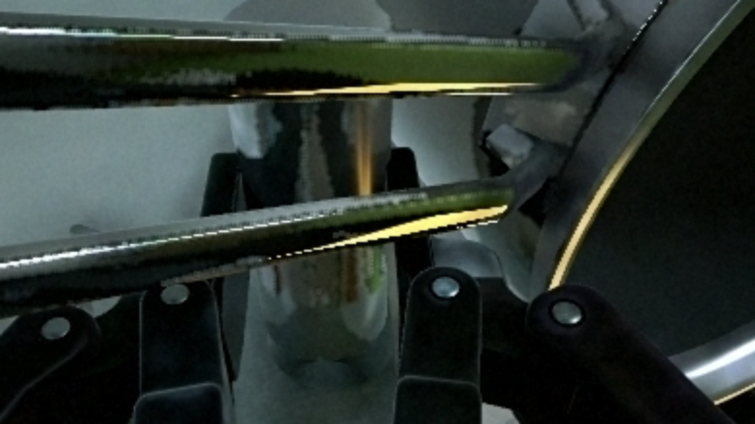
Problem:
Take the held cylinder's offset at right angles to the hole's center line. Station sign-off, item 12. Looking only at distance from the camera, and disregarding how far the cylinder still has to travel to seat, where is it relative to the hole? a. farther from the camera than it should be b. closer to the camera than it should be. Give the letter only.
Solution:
a
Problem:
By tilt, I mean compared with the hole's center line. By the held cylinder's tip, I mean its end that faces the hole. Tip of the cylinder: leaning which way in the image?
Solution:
Right
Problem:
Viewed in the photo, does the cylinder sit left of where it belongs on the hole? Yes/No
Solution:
Yes
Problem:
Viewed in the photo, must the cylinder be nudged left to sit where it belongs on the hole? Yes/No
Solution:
No
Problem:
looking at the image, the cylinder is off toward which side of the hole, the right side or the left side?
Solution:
the left side
